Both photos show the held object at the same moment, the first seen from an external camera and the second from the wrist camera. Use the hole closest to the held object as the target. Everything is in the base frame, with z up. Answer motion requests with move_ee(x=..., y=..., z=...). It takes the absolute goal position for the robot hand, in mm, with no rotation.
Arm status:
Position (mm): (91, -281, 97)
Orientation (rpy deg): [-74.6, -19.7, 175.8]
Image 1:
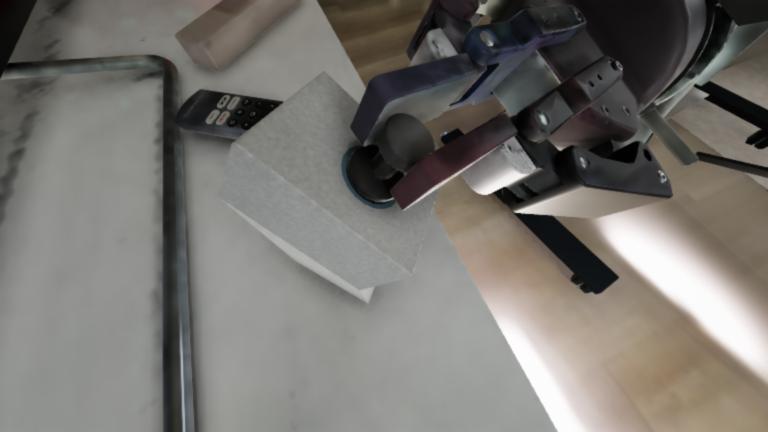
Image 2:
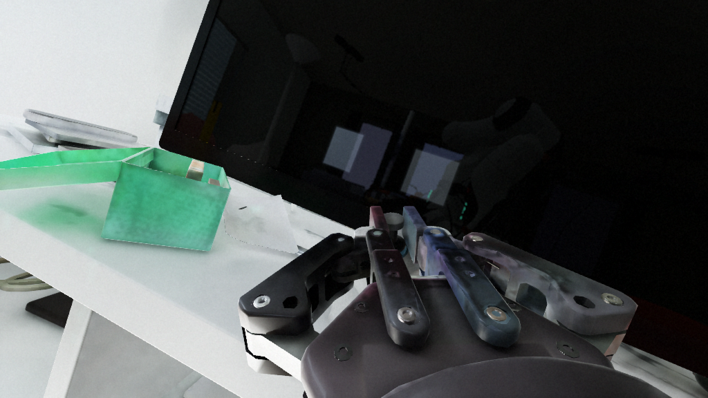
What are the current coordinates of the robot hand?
(91, -281, 97)
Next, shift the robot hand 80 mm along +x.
move_ee(x=171, y=-281, z=97)
